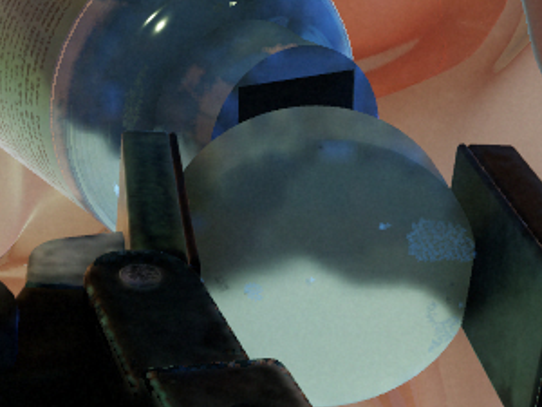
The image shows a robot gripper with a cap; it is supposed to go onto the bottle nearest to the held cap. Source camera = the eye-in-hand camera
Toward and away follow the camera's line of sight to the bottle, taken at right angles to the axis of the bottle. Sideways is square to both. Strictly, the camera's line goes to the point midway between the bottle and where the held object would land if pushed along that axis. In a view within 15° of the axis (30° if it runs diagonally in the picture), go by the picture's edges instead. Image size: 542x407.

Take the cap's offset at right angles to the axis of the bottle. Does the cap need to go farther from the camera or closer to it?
Farther from the camera, by 7.9 mm.
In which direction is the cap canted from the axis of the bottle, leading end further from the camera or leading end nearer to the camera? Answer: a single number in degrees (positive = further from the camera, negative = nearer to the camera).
18.7
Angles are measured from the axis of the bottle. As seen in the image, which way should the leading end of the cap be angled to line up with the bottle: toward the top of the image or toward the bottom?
bottom
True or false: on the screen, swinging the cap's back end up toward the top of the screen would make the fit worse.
False
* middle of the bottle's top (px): (296, 143)
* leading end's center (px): (305, 239)
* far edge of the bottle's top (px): (365, 181)
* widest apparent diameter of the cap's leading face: 295 px
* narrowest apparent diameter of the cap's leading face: 253 px
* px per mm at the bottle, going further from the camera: 5.2
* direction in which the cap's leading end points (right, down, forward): [0.06, -0.36, 0.93]
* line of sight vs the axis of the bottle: 39.3 deg
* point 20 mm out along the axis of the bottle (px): (380, 183)
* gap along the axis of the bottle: 20.8 mm
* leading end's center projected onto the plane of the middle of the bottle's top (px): (223, 191)
